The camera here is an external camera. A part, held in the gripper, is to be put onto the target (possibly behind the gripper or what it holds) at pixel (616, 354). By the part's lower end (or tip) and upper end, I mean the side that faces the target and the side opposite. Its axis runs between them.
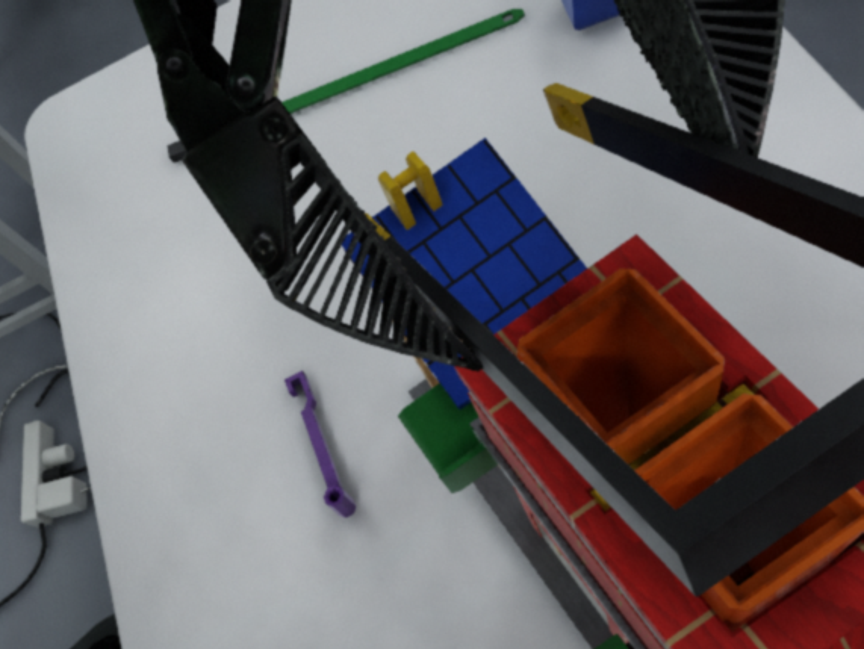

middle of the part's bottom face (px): [608, 280]
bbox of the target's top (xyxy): [508, 259, 734, 458]
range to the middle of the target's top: 22.9 cm
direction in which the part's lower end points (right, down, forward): [0.44, 0.67, 0.60]
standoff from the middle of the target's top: 32.9 mm
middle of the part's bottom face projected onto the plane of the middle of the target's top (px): [611, 337]
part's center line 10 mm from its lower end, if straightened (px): [607, 259]
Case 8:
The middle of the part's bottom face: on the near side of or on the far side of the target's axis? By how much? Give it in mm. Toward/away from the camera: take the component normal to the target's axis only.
far side, 5.3 mm
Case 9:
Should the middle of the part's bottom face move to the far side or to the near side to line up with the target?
near side
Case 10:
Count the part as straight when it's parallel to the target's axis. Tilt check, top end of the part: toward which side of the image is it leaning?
Left
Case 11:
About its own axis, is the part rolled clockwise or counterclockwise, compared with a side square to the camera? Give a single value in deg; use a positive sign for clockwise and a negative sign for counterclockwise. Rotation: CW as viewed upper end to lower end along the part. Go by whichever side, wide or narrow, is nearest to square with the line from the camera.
-23
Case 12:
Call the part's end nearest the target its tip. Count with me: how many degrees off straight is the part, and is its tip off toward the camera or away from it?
21 degrees, toward the camera.
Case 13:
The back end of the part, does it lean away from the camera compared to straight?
Yes
